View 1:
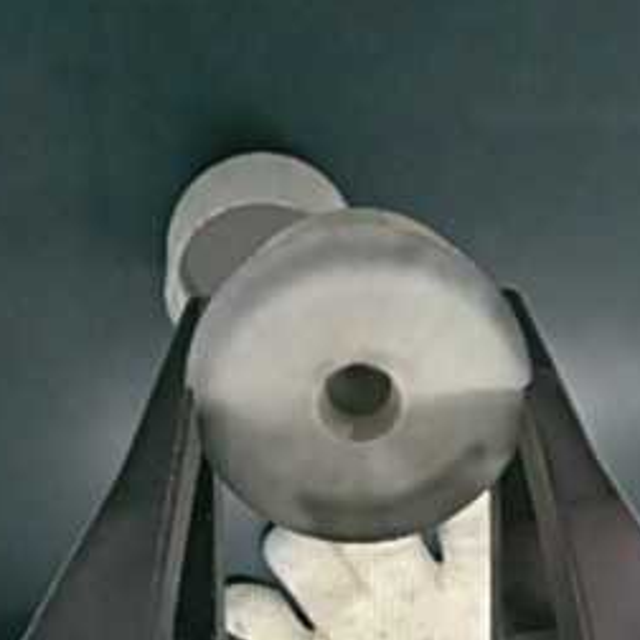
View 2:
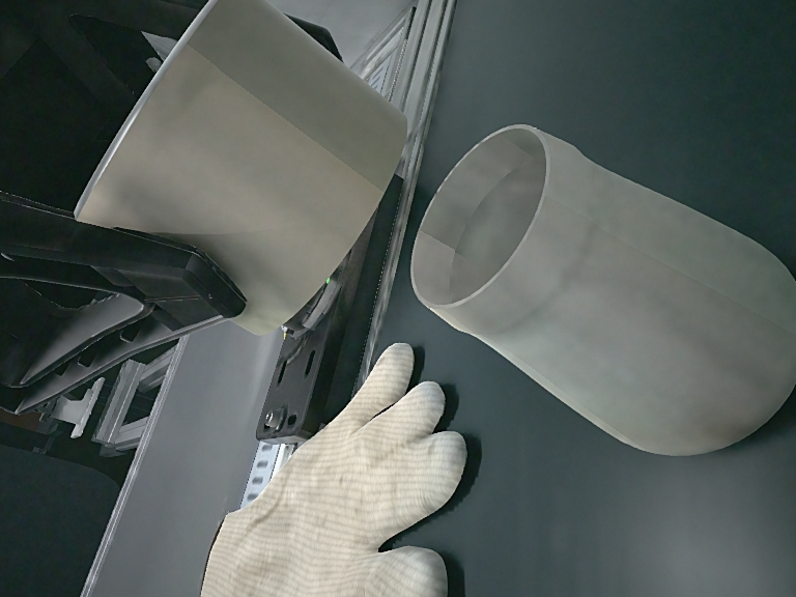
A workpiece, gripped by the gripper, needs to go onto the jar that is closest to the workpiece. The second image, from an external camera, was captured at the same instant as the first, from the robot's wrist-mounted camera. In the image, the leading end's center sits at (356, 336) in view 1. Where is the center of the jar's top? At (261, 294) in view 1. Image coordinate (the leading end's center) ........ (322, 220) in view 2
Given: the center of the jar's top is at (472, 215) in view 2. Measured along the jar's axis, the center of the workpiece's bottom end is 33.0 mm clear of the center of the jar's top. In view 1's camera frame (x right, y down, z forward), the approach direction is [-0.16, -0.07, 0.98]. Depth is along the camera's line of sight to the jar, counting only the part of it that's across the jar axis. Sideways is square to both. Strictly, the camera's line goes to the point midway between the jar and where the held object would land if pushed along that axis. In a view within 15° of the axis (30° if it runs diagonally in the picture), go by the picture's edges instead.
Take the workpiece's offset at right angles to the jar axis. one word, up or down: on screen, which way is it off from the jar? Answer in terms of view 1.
down
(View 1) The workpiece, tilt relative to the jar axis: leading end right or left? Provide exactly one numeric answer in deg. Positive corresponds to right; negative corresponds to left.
7
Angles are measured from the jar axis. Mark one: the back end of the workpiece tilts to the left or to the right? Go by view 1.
left
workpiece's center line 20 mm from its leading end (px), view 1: (357, 368)
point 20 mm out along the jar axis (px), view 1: (261, 315)
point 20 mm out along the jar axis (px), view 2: (401, 172)
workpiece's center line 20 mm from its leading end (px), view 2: (230, 157)
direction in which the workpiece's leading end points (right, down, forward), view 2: [0.76, 0.50, 0.40]
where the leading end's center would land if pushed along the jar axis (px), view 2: (454, 289)
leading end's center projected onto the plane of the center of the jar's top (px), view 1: (338, 299)
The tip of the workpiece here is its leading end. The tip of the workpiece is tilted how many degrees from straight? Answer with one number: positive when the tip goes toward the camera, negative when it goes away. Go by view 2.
+4°
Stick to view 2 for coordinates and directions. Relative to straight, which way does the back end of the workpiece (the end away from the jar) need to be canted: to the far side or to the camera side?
Camera side
